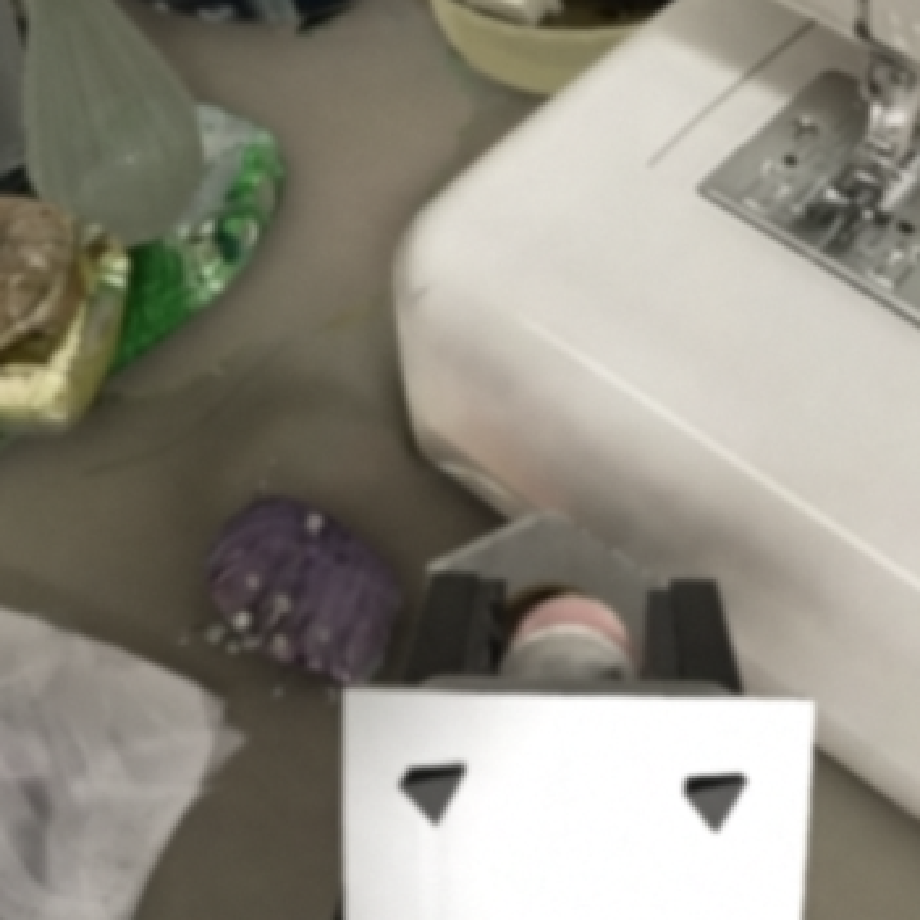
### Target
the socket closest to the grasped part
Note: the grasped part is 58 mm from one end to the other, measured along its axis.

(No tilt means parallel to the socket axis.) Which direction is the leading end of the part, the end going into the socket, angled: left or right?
right
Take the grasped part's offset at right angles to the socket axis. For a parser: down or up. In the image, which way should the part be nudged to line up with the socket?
down
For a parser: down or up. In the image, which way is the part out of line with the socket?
up
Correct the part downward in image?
Yes
